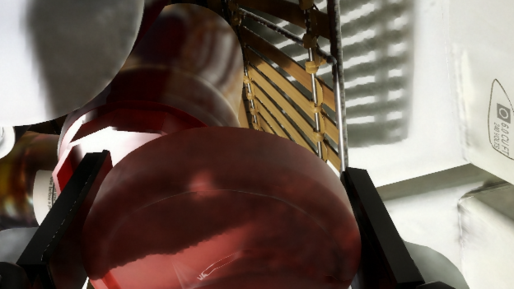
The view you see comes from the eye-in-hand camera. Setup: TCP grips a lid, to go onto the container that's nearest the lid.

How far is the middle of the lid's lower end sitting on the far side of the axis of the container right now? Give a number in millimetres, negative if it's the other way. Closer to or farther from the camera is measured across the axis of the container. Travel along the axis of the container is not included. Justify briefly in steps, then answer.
Leading end at (223,227), container at (141,196)
Gap along the axis ≈ 25.2 mm
Pushed straight on, it lands at (227,164)
Its miss has a component of 47.8 px nearer to the camera
Scale that way ≈ 2.24 px/mm
Offset = 47.8 / 2.24 = 21.3 mm
Answer: -21.3

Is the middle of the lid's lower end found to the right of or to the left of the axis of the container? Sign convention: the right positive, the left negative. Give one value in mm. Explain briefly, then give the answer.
Leading end at (223,227), container at (141,196)
Gap along the axis ≈ 25.2 mm
Pushed straight on, it lands at (227,164)
Its miss has a component of 78.1 px to the right
Scale that way ≈ 3.06 px/mm
Offset = 78.1 / 3.06 = 25.5 mm
Answer: 25.5
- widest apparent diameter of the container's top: 174 px
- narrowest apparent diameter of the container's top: 121 px
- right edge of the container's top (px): (224,211)
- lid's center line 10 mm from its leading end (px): (222,261)
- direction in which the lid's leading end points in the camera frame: [-0.01, -0.54, 0.84]
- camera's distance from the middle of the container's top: 13.3 cm
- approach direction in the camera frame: [0.01, -0.53, 0.85]
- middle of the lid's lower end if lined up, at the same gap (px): (119,261)
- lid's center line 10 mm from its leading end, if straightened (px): (221,261)
